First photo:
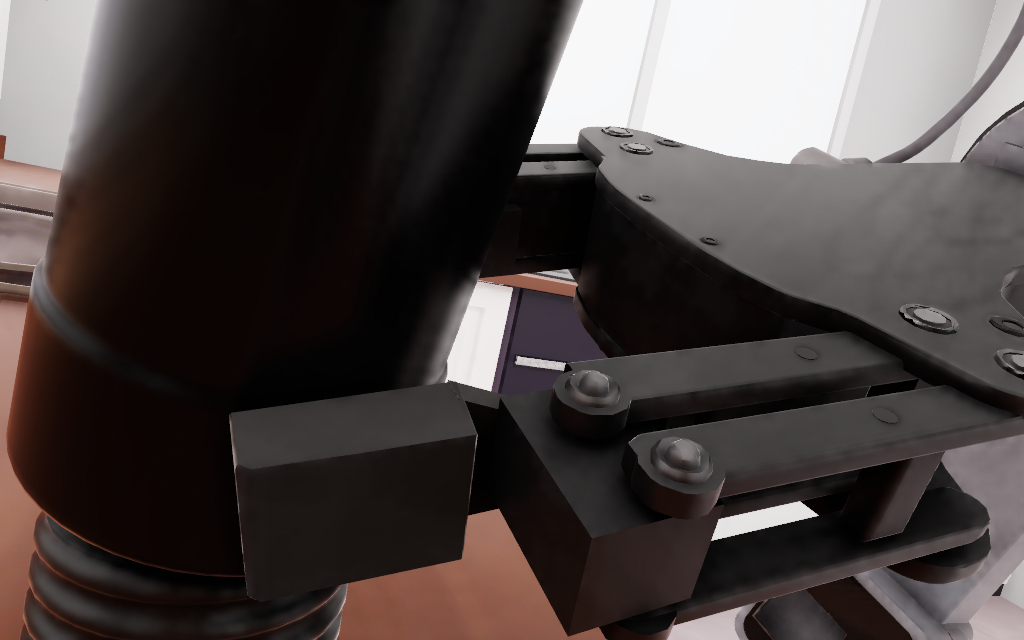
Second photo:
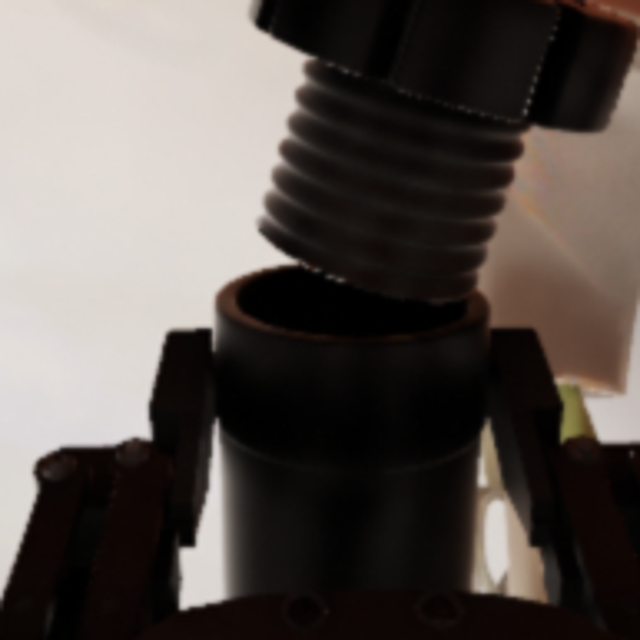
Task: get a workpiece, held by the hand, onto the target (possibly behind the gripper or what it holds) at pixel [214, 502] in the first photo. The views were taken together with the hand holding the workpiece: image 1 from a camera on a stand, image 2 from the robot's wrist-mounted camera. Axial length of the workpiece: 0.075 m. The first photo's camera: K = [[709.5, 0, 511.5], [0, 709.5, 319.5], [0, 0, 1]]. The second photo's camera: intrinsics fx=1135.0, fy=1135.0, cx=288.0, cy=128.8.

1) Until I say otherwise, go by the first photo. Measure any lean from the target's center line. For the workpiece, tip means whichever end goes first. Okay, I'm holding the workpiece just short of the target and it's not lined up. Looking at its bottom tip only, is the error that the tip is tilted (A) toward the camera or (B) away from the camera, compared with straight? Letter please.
B
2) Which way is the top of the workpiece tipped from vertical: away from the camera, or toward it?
toward
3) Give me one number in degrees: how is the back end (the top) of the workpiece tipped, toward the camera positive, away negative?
+15.3°
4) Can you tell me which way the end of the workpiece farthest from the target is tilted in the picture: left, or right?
Right
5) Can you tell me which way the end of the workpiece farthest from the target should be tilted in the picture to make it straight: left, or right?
Left
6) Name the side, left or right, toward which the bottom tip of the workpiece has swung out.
left
